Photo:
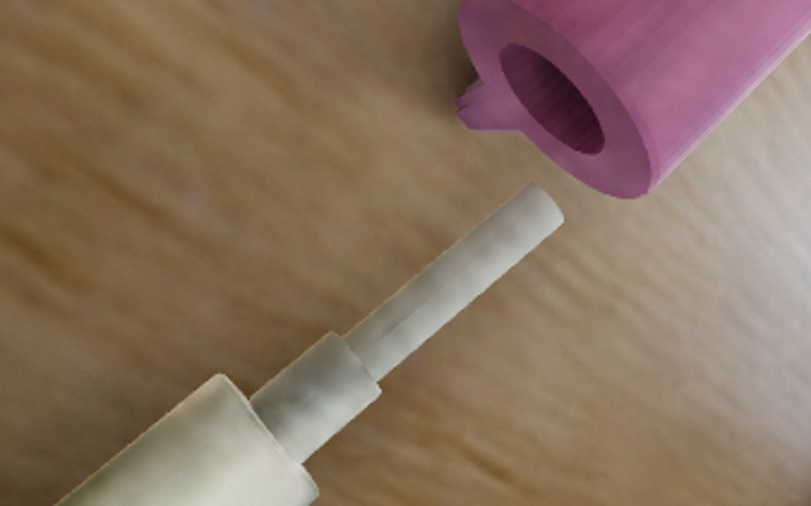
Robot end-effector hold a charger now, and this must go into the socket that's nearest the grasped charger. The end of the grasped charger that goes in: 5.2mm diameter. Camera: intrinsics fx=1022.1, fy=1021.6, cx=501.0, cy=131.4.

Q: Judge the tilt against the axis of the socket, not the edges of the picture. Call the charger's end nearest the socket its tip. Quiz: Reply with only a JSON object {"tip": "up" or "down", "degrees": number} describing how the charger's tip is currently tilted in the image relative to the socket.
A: {"tip": "down", "degrees": 4}
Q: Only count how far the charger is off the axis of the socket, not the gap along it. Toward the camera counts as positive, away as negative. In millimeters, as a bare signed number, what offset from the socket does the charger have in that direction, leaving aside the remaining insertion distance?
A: 1
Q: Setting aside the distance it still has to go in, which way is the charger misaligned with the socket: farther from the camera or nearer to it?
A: Nearer
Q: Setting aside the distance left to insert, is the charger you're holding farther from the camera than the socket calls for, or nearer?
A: Nearer
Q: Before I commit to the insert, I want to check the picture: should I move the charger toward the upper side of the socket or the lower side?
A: Move it toward the upper side in the picture.
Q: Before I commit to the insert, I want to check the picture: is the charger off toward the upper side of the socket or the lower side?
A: It's off toward the lower side in the picture.
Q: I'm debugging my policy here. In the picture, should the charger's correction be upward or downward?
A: Upward
